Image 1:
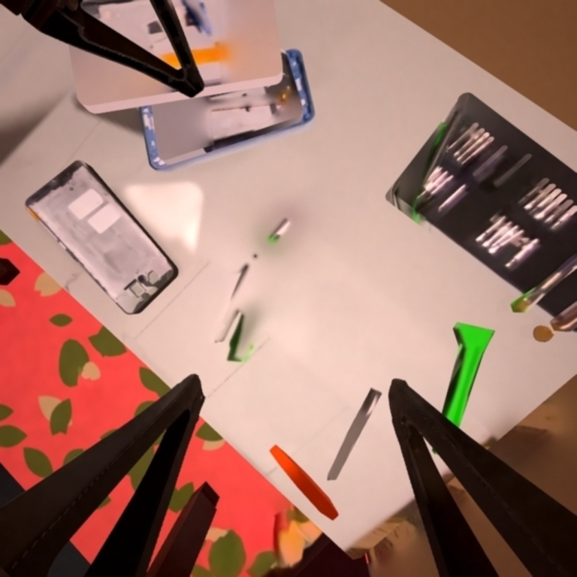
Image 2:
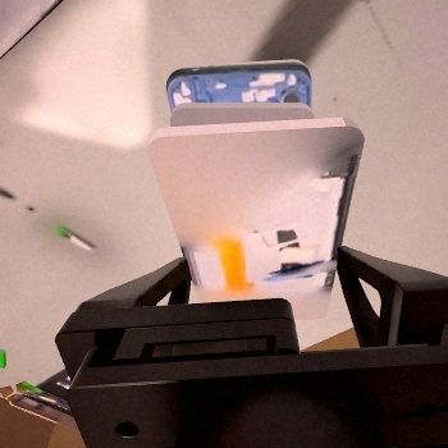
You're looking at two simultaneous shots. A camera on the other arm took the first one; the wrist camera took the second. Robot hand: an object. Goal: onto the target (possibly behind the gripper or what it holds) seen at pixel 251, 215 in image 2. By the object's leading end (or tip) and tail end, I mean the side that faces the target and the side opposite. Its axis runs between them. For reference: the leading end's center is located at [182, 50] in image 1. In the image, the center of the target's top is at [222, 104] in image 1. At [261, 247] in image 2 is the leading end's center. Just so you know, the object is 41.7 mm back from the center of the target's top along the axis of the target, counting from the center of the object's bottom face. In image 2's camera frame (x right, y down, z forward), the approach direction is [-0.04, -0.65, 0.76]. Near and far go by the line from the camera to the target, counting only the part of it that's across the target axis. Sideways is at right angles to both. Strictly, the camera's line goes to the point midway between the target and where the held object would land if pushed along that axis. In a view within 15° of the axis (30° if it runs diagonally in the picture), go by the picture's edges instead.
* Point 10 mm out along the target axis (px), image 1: [217, 94]
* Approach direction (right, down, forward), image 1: [0.08, 0.03, 1.00]
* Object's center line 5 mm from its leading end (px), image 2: [262, 255]
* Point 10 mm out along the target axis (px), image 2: [251, 225]
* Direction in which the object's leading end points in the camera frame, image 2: [-0.05, -0.74, 0.67]
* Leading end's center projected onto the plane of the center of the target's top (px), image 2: [258, 198]
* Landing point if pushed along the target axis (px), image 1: [208, 103]

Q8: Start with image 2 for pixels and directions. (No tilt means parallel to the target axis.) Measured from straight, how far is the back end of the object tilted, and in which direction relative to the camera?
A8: 7.3°, away from the camera

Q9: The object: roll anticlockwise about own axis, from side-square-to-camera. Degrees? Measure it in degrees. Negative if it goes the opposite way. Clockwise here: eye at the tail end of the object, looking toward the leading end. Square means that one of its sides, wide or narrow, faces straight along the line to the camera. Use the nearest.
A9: -0.6

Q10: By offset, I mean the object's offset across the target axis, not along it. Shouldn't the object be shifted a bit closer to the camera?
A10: No

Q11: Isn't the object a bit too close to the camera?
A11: Yes

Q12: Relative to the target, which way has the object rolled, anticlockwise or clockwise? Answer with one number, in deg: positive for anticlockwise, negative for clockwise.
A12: -0.3
